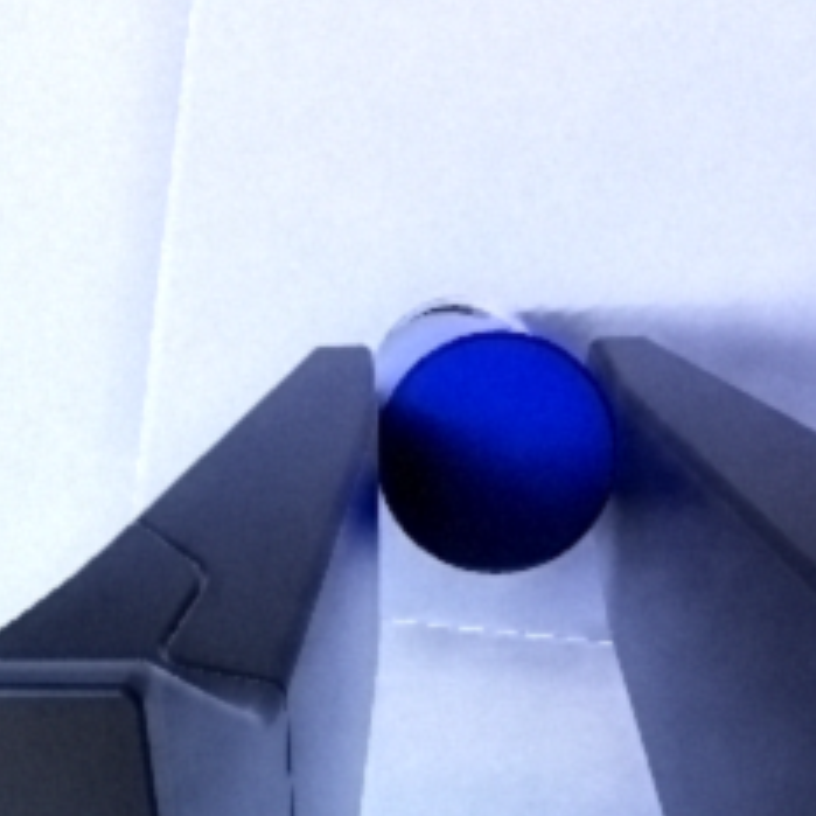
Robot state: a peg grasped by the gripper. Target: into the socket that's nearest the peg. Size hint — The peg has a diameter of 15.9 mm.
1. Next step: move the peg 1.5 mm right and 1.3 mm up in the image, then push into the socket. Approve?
No. Swing the peg's tail end 3 deg left and 5 deg up in the image, pivoting on its leading end. Then make that move, and slide it straight in.
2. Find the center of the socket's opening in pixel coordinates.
[459, 381]
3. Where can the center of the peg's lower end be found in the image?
[445, 395]
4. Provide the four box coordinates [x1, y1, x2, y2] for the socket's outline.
[374, 296, 544, 466]
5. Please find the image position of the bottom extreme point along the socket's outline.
[459, 467]
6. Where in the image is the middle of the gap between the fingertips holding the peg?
[461, 410]
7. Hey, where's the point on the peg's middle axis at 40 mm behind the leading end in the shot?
[485, 439]
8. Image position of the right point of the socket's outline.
[545, 381]
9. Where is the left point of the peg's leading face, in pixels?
[362, 395]
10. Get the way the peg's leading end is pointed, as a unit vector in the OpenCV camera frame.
[0.02, -0.03, 1.00]
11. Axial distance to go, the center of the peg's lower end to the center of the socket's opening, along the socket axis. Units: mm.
Hard to tell from nearly end-on: about 0 to 16 mm. A side view would help.
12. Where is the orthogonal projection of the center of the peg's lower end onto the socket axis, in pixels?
[460, 381]
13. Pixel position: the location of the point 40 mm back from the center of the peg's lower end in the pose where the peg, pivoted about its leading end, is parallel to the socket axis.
[456, 392]
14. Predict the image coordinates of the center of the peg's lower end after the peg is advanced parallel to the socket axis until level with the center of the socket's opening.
[444, 395]
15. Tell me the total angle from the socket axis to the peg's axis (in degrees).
6 deg
